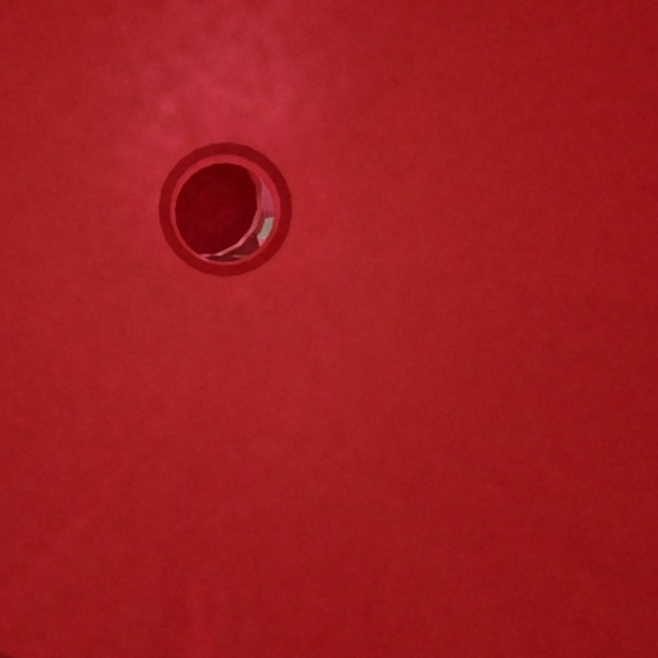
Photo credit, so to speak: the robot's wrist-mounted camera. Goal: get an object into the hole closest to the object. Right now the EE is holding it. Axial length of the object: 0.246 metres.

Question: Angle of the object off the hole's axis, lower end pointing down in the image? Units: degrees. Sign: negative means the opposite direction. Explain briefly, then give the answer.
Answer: Lower end at [224, 212]
50 mm back along its center line: [226, 206]
If it were straight, that would be at [233, 207]
The difference has a component of 1.2 px up in the image
At about 7.05 px/mm, that's 1.2 / 7.05 = 0.2 mm
Its tail end leans asin(0.2 / 50) = 0° that way
Answer: 0

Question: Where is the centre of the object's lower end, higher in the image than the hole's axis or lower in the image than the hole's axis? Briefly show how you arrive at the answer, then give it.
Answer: Lower end at [224, 212], hole at [204, 198]
Gap along the axis ≈ 3.0 mm
Pushed straight in, it lands at [224, 212]
Its miss has a component of 14.3 px down in the image
Scale that way ≈ 5.47 px/mm
Offset = 14.3 / 5.47 = 2.6 mm
Answer: Lower

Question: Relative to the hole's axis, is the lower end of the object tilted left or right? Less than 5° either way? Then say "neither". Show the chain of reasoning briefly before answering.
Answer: Lower end at [224, 212]
50 mm back along its center line: [226, 206]
If it were straight, that would be at [233, 207]
The difference has a component of 6.9 px left
At about 7.02 px/mm, that's 6.9 / 7.02 = 1.0 mm
Its tail end leans asin(1.0 / 50) = 1° that way, so its lower end points right
Answer: neither

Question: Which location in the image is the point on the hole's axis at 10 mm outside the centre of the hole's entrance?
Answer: [205, 197]

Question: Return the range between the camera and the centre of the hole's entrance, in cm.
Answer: 23.6 cm

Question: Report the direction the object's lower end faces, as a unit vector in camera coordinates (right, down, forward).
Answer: [-0.04, -0.07, 1.00]

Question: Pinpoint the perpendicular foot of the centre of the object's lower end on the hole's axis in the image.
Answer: [205, 198]
